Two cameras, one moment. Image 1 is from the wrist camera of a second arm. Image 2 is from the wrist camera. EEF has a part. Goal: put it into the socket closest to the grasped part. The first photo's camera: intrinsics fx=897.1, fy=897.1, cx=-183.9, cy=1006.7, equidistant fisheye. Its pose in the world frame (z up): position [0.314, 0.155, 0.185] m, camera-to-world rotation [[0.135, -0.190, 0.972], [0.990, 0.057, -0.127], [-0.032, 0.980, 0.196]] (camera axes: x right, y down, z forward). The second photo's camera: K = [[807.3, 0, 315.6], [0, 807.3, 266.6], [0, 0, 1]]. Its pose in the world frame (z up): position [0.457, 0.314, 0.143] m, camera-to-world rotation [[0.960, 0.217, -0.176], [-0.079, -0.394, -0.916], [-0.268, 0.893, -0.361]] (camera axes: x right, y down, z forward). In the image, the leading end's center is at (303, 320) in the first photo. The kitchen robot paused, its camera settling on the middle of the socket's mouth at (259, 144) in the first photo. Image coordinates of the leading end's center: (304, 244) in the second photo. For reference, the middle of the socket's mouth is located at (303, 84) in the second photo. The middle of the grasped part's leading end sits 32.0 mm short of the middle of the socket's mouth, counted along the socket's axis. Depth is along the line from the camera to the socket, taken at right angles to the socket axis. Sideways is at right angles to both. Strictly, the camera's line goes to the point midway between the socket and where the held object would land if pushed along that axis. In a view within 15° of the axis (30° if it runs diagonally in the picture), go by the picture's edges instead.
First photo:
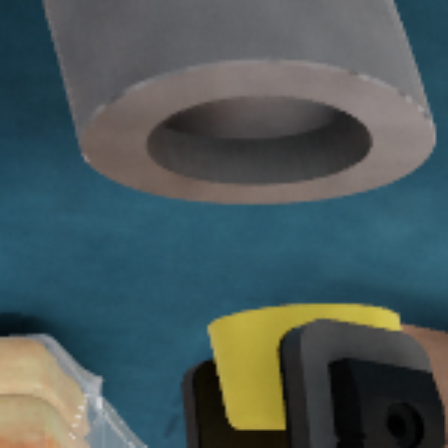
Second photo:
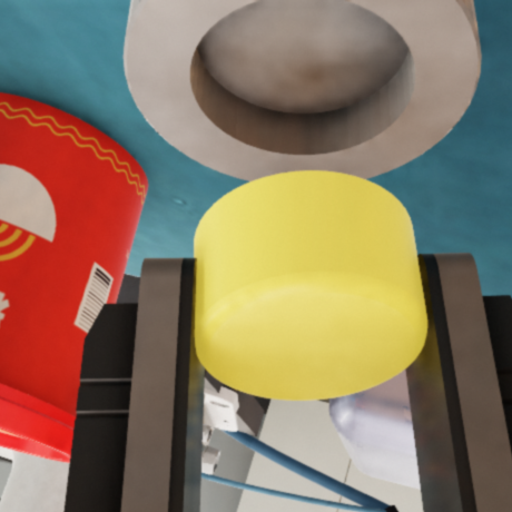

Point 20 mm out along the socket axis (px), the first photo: (282, 250)
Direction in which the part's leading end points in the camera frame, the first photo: [-0.23, -0.84, -0.49]
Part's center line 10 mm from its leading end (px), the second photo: (308, 303)
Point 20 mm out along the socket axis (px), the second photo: (302, 182)
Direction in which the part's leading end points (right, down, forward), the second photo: [-0.07, -0.81, 0.59]
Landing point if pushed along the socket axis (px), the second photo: (304, 77)
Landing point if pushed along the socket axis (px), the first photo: (267, 146)
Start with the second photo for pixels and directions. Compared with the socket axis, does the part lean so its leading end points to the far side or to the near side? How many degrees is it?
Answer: 5° to the far side
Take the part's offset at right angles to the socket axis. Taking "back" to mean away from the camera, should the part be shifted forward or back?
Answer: back
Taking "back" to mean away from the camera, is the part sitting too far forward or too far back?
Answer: too far forward
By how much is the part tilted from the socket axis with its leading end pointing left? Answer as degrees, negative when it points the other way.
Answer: 4
